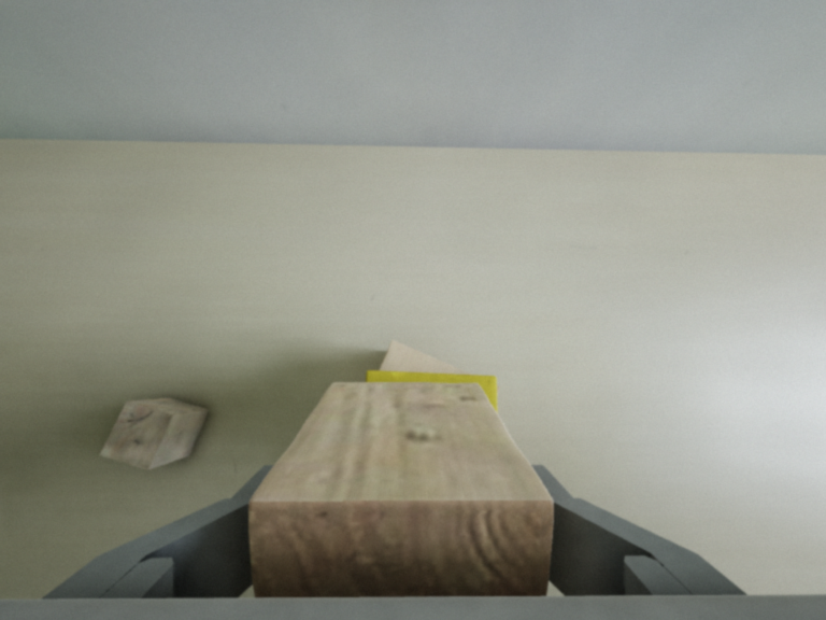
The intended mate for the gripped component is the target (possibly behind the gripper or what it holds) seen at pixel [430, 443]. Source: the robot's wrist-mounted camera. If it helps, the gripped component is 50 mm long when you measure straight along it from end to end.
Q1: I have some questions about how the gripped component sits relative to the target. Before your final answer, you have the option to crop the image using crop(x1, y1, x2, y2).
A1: crop(110, 200, 530, 620)
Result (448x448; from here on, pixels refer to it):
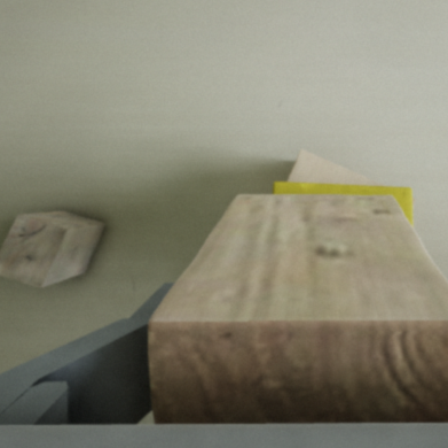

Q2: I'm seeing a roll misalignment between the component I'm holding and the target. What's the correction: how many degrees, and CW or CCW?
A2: 2° CW

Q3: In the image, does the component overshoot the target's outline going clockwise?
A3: No.

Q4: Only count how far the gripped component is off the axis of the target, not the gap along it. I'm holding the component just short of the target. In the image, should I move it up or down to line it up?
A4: down

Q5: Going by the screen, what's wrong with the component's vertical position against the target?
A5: It's high

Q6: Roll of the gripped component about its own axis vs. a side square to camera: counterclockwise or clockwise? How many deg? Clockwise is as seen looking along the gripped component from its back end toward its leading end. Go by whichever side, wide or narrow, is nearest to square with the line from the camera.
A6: Counterclockwise, 1°

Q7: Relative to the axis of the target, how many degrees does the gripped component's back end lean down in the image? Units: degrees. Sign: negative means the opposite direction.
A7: 21

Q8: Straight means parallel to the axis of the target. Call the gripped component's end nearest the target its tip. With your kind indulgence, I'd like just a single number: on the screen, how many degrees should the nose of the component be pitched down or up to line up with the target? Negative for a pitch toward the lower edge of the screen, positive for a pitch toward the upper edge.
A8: -21°

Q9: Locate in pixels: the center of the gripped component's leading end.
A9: (314, 266)

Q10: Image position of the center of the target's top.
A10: (341, 260)

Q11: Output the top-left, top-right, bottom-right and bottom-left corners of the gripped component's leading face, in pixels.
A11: (237, 192), (392, 193), (386, 334), (241, 334)

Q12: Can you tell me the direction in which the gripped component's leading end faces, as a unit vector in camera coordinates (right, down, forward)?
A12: [-0.02, -0.12, 0.99]

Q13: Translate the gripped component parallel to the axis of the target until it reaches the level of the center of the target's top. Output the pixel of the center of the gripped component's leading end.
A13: (314, 252)
